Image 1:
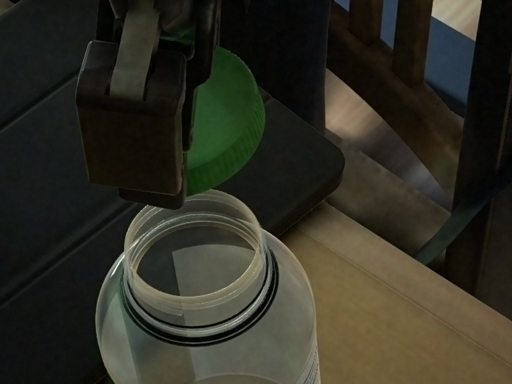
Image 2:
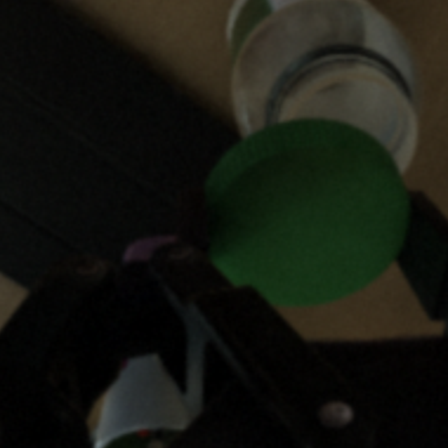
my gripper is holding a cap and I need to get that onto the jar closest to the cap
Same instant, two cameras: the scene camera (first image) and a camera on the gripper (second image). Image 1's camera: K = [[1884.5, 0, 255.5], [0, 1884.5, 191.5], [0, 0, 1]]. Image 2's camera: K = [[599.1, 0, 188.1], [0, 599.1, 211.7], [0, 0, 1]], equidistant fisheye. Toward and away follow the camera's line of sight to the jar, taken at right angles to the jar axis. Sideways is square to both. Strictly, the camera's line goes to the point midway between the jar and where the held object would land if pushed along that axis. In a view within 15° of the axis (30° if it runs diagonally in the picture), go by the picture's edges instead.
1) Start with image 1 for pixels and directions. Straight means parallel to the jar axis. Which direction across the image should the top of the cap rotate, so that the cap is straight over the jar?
Right

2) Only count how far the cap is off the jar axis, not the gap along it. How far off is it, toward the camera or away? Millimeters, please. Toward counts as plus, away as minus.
-21.6 mm
